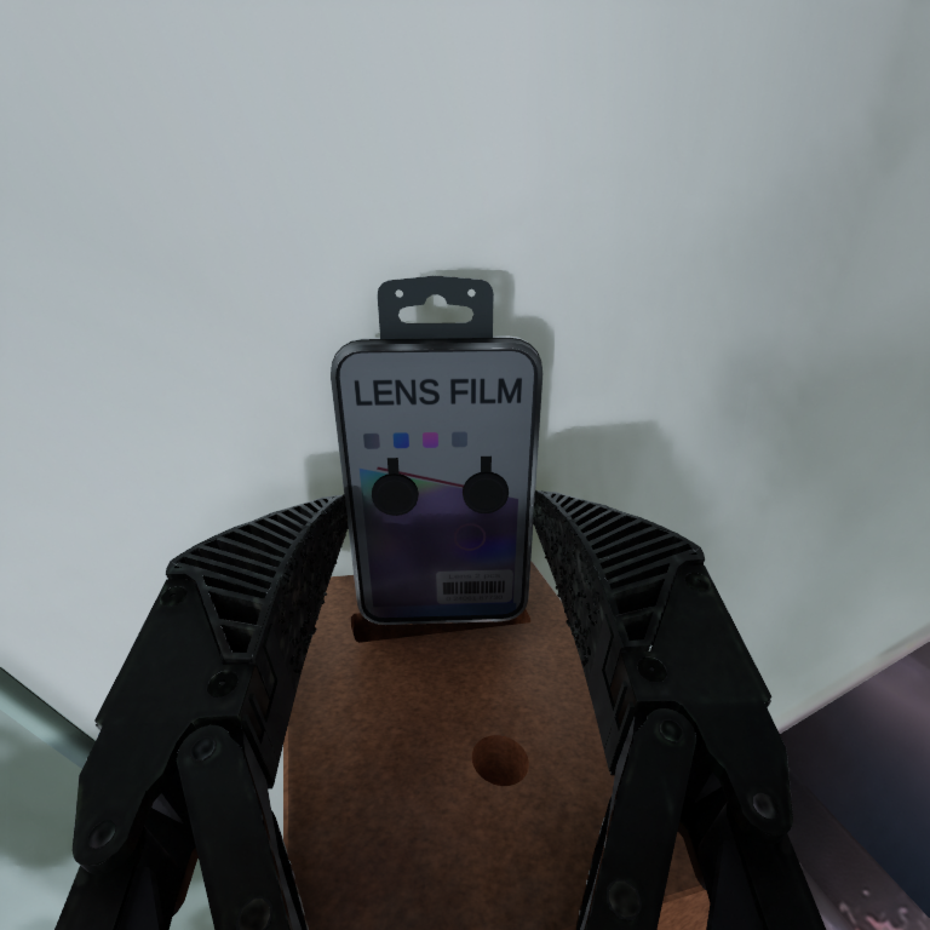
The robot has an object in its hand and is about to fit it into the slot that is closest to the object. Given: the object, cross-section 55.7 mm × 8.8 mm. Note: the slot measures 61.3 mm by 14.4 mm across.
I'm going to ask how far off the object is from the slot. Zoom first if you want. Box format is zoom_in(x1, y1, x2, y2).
zoom_in(180, 220, 730, 770)
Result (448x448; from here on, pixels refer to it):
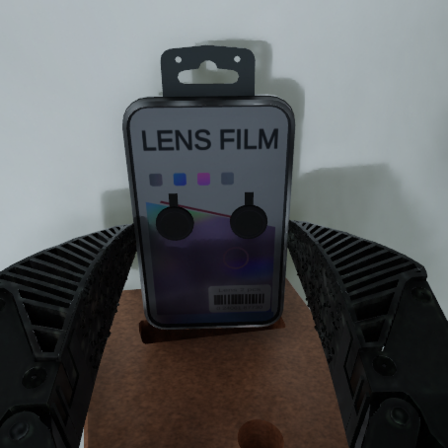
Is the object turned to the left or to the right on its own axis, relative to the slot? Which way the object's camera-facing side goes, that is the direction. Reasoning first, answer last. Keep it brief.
Across its leading end, its midline runs from (156, 324) to (271, 321)
Matched to the slot, that would run from (156, 334) to (268, 311)
So it's rolled about 15° to the left
Final answer: left
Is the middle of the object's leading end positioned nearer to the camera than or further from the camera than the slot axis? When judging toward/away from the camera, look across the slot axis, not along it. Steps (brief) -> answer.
Leading end at (214, 322), slot at (214, 324)
Gap along the axis ≈ 2.7 mm
Pushed straight in, it lands at (213, 328)
Its miss has a component of 4.0 px nearer to the camera
Scale that way ≈ 1.56 px/mm
Offset = 4.0 / 1.56 = 2.6 mm
Final answer: nearer
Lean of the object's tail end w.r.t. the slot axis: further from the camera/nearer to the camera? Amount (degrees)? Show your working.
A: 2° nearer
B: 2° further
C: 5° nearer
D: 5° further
Leading end at (214, 322)
50 mm back along its center line: (211, 215)
If it were straight, that would be at (227, 211)
The difference has a component of 4.7 px nearer to the camera
At about 1.12 px/mm, that's 4.7 / 1.12 = 4.2 mm
Its tail end leans asin(4.2 / 50) = 5° that way, so its leading end points further from the camera
Final answer: C
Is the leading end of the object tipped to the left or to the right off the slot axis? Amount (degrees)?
6° right
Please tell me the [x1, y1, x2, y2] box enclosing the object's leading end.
[156, 314, 271, 331]
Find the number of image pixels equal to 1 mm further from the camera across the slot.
1.5
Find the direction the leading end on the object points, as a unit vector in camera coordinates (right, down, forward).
[0.00, 0.89, 0.45]
